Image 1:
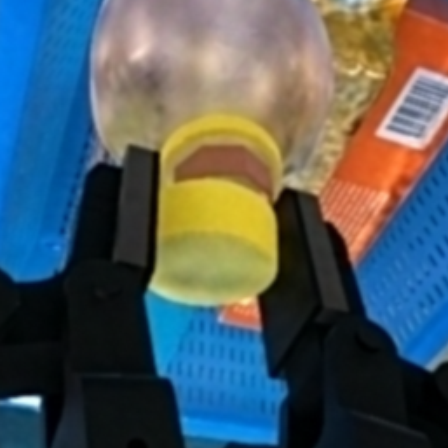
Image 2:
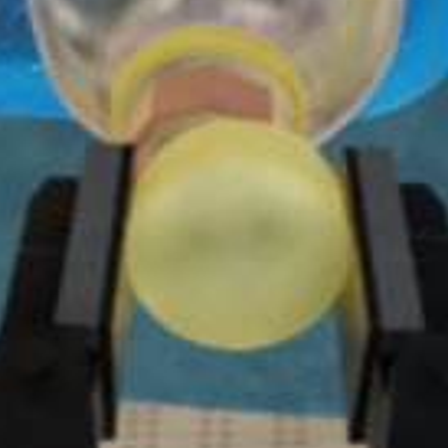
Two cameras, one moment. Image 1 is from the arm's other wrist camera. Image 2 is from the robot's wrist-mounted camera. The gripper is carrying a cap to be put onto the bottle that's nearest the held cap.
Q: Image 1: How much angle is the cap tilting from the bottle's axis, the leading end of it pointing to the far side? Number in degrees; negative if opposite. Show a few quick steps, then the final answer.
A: Leading end at [208, 219]
10 mm back along its center line: [206, 258]
If it were straight, that would be at [210, 251]
The difference has a component of 7.6 px to the far side
At about 3.47 px/mm, that's 7.6 / 3.47 = 2.2 mm
Its back end leans asin(2.2 / 10) = 13° that way, so its leading end points to the near side
=> -13

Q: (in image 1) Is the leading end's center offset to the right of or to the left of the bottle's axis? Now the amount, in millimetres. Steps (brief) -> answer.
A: Leading end at [208, 219], bottle at [223, 211]
Gap along the axis ≈ 6.7 mm
Pushed straight on, it lands at [206, 199]
Its miss has a component of 15.8 px left
Scale that way ≈ 4.43 px/mm
Offset = 15.8 / 4.43 = 3.6 mm
=> left, 3.6 mm

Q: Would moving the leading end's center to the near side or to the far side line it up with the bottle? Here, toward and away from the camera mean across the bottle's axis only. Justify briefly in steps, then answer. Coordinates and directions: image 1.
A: Image 1: leading end at [208, 219], bottle at [223, 211]
Image 2: leading end at [237, 212], bottle at [205, 170]
Let g be the gap along the axis, d the offset away from image 1's camera, and s the offset to the right in image 1
s ≈ -3.6 mm
In image 1 it looks 1.5 mm out along the axis: 0.65 g + 0.76 d + 0.01 s = 1.5
In image 2 it looks 5.7 mm out along the axis: 0.62 g - 0.71 d + 0.32 s = 5.7
Solving: g = 6.8 mm, d = -3.8 mm
=> far side

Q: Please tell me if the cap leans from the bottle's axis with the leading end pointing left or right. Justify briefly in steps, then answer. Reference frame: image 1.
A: Leading end at [208, 219]
10 mm back along its center line: [206, 258]
If it were straight, that would be at [210, 251]
The difference has a component of 4.5 px left
At about 4.83 px/mm, that's 4.5 / 4.83 = 0.9 mm
Its back end leans asin(0.9 / 10) = 5° that way, so its leading end points right
=> right

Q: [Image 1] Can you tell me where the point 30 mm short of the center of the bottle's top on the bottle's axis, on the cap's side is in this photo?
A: [233, 311]

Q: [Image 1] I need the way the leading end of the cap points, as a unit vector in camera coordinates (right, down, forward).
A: [0.02, -0.84, 0.54]

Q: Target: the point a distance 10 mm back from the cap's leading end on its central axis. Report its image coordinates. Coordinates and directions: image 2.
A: [237, 246]

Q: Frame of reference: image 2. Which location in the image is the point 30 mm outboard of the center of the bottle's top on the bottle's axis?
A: [197, 319]

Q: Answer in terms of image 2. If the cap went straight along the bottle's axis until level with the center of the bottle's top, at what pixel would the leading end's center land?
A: [238, 182]

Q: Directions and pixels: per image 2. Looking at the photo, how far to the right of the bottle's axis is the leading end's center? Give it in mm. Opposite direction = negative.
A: 4.7

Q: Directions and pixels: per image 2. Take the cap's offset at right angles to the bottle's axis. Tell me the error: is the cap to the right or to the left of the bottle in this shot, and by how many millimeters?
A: To the right, 4.7 millimeters
